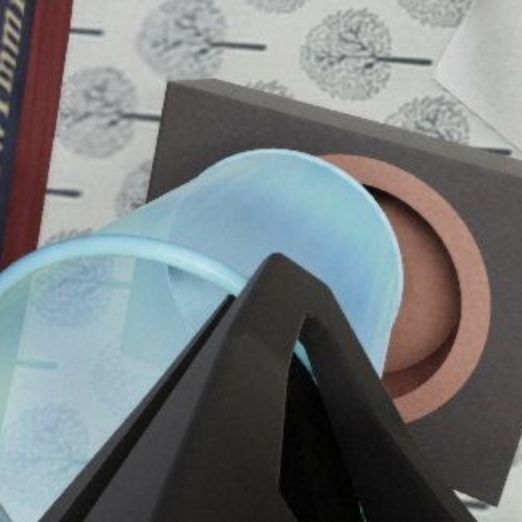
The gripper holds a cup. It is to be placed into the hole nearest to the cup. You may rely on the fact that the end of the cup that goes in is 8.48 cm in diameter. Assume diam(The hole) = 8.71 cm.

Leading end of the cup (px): (279, 268)
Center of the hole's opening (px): (342, 294)
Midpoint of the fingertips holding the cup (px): (284, 282)
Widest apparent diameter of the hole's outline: 235 px
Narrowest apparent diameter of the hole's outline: 211 px
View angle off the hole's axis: 25°
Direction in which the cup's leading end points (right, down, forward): [0.24, -0.20, 0.95]
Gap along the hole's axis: 24.1 mm
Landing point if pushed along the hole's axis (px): (301, 249)
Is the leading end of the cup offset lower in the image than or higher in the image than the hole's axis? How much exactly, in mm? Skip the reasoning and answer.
Higher, 16.3 mm
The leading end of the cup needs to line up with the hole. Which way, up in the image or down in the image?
Down
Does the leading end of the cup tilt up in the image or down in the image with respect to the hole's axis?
Up
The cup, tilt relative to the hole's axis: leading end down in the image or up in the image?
Up
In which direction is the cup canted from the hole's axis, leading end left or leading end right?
Left
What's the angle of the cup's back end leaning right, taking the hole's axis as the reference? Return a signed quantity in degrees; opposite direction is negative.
3
